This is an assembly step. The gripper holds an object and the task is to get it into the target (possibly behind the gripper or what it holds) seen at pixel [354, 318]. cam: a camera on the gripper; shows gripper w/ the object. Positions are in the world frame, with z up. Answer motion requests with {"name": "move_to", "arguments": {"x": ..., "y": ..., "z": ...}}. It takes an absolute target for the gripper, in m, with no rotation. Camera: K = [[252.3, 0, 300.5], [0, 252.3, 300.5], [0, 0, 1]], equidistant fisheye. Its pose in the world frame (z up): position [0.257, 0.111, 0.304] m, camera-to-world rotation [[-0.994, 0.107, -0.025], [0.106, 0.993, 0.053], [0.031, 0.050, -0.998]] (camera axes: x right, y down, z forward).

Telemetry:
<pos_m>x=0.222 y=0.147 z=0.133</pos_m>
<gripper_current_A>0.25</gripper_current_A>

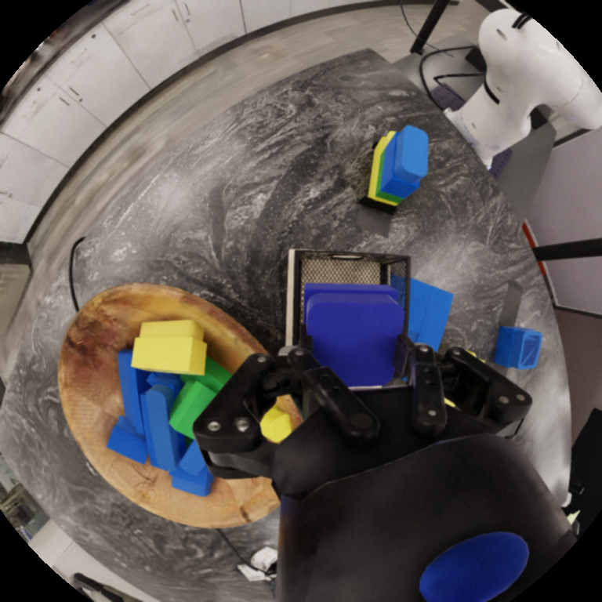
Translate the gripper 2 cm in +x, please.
{"name": "move_to", "arguments": {"x": 0.242, "y": 0.147, "z": 0.133}}
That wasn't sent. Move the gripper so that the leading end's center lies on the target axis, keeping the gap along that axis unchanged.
{"name": "move_to", "arguments": {"x": 0.212, "y": 0.145, "z": 0.133}}
